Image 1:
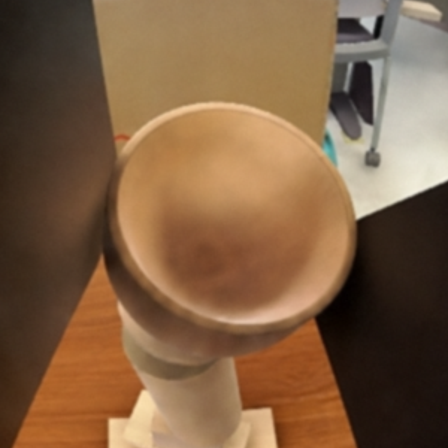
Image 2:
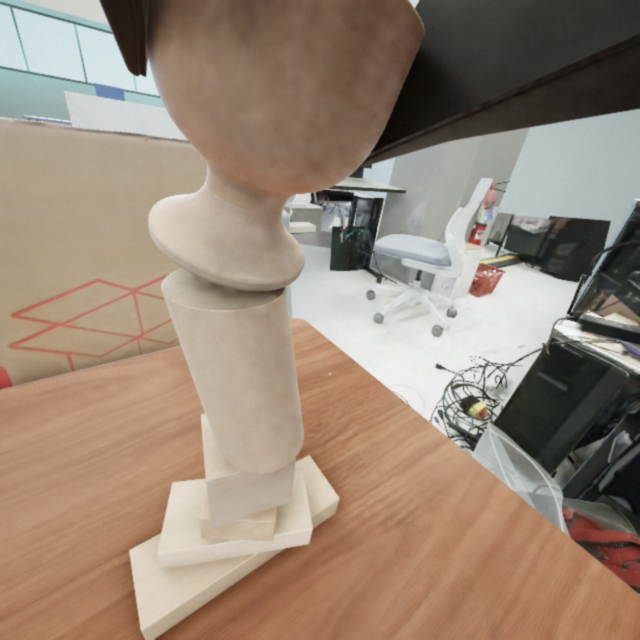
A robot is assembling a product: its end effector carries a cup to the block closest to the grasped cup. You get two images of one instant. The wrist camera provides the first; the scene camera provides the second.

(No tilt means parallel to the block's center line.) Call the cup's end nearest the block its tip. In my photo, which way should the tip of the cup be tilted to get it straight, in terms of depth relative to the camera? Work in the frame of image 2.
Toward the camera
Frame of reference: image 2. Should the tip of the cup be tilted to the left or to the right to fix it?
The tip should be tilted to the right.
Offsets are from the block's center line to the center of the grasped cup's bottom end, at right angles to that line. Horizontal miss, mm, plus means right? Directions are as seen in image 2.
2 mm
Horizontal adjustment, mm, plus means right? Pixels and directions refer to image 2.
-2 mm
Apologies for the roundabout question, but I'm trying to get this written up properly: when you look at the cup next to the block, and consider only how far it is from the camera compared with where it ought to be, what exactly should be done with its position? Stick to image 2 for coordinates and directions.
Move it closer to the camera
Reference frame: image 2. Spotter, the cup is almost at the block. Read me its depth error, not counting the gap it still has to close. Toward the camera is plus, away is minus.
-9 mm
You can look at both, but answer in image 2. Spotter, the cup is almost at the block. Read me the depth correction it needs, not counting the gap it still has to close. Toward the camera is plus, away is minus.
+9 mm
